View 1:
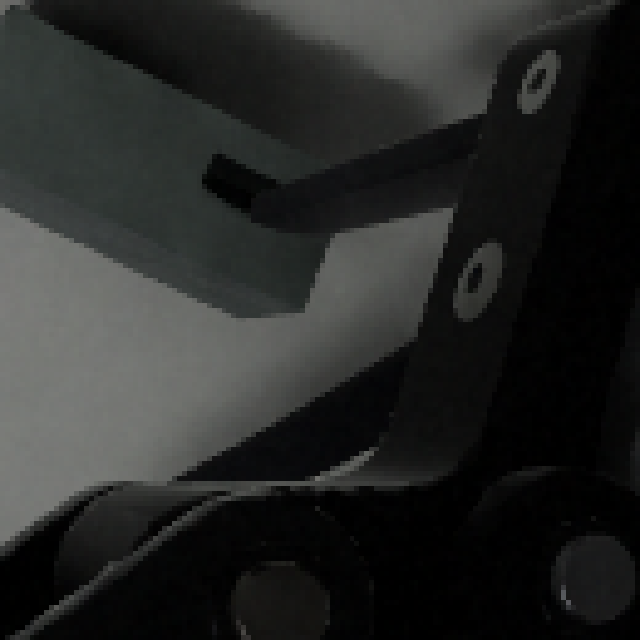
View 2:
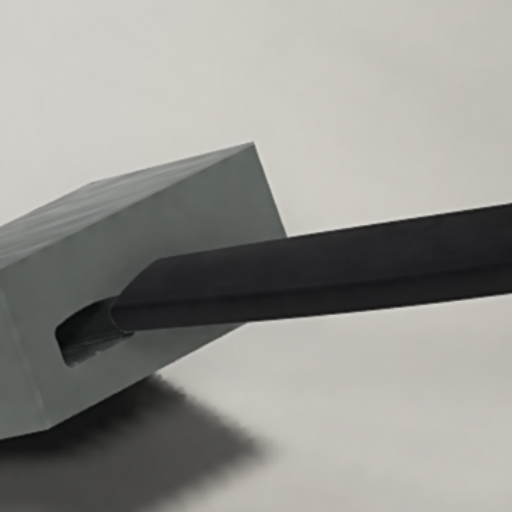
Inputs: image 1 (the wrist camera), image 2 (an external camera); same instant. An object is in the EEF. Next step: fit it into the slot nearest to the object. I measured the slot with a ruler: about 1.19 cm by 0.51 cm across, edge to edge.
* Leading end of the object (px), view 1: (286, 218)
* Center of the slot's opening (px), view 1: (251, 192)
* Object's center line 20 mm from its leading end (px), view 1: (362, 197)
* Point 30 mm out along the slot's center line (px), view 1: (339, 164)
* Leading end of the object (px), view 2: (132, 295)
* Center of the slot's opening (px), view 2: (94, 328)
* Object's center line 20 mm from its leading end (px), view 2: (267, 277)
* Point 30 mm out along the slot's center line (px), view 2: (303, 281)
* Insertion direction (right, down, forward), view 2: [-0.67, 0.18, 0.72]
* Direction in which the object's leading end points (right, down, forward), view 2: [-0.65, 0.10, 0.76]
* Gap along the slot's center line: 9.2 mm
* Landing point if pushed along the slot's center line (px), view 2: (69, 309)
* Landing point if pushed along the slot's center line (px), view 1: (261, 224)
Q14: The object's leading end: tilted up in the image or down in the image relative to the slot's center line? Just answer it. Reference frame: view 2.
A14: Up
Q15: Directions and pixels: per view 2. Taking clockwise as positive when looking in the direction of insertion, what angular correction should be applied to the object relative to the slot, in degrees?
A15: 16°
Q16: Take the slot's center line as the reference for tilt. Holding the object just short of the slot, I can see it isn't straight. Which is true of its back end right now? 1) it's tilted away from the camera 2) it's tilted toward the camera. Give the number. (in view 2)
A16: 2
